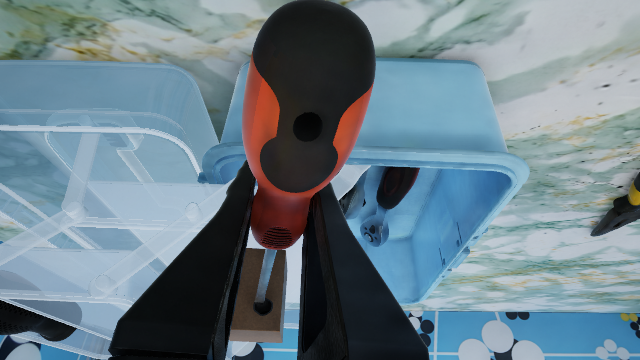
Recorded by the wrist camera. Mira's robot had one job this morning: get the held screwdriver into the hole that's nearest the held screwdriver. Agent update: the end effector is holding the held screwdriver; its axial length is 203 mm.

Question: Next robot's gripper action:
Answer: Tilt the held screwdriver's back end 8° left and 4° toward the bottom of the picture, pivoting on its leading end. Shift the held screwdriver 0.003 m right. Then slide it straight in.
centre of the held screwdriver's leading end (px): (258, 303)
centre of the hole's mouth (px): (263, 306)
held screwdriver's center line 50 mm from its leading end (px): (265, 274)
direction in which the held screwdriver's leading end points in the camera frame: [-0.19, 0.55, 0.81]

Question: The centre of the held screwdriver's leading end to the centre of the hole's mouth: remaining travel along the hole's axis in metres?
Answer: Can't tell exactly from nearly end-on: about 0.000 to 0.019 m. A look from the side would settle it.
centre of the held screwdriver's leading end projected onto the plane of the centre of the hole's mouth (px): (258, 304)
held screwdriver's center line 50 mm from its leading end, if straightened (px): (250, 280)
